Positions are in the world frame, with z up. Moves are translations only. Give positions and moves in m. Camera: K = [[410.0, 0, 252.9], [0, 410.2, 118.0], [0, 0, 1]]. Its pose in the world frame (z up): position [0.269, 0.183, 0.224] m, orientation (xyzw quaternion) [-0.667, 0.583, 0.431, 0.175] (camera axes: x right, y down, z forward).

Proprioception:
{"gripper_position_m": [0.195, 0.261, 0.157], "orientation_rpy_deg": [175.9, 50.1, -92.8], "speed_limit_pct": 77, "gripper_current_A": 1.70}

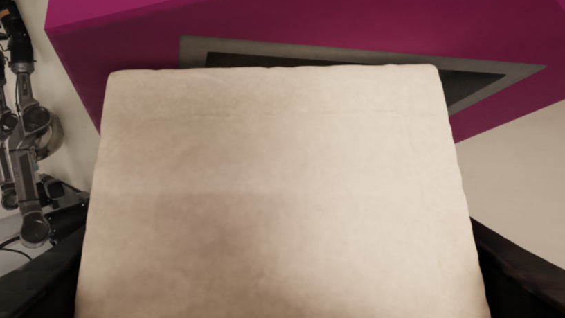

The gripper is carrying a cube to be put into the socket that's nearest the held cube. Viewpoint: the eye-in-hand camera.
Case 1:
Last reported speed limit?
77%
